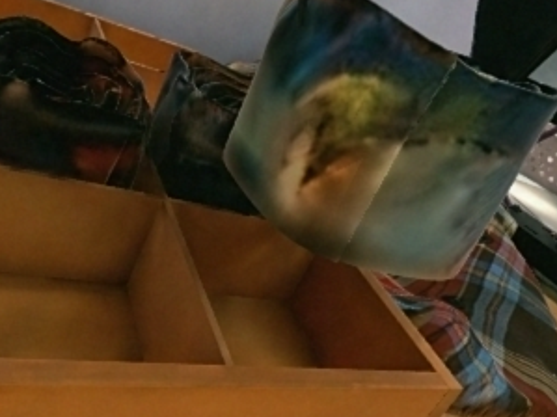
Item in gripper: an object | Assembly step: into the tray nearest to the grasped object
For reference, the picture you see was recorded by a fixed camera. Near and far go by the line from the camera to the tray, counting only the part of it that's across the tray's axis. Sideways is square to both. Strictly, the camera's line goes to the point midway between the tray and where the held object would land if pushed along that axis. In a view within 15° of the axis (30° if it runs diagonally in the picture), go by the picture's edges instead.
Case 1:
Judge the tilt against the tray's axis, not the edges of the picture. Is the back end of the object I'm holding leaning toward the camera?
No.

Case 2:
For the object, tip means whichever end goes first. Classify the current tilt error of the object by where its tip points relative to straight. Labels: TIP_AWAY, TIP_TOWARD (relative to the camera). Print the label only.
TIP_TOWARD

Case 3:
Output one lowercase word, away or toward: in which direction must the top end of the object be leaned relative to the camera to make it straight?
toward

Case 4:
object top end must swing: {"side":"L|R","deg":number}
{"side":"R","deg":3}

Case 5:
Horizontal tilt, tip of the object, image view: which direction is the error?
Right

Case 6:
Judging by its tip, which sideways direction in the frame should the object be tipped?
Left
